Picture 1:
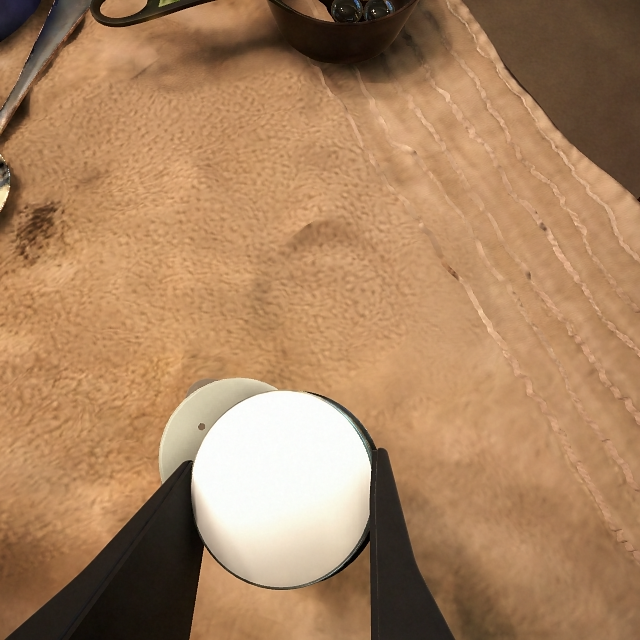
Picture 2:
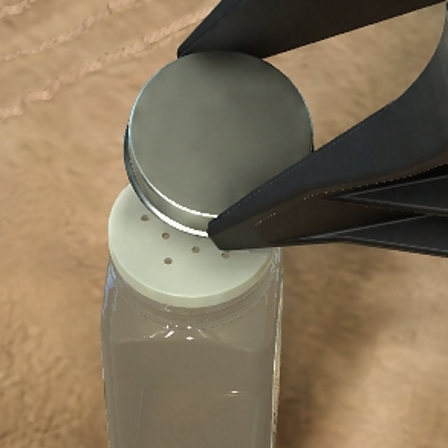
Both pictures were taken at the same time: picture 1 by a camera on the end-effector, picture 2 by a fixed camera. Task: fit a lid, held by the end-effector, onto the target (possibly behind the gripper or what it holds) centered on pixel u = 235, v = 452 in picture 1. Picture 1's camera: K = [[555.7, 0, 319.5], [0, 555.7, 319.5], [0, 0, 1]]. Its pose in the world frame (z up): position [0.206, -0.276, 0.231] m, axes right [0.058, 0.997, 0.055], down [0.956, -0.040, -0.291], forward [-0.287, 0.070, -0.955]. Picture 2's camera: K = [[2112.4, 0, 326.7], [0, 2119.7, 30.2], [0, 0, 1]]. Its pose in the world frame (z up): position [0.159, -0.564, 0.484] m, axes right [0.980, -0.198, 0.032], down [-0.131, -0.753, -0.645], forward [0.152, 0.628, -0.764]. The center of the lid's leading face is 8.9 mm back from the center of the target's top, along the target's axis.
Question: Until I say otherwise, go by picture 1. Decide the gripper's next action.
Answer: Tilt the lid's back end 13° to the right, pivoting on its leading end. Move the lid 13.8 mm to the left and 7.7 mm toward the top of the picture. Then slide it straight on.
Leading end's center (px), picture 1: (290,484)
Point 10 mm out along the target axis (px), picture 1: (232,449)
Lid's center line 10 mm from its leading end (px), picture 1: (279,485)
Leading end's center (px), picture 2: (219,150)
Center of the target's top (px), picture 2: (192,225)
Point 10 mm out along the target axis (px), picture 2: (191,200)
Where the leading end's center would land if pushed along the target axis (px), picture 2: (219,173)
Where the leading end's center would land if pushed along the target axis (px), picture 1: (290,484)
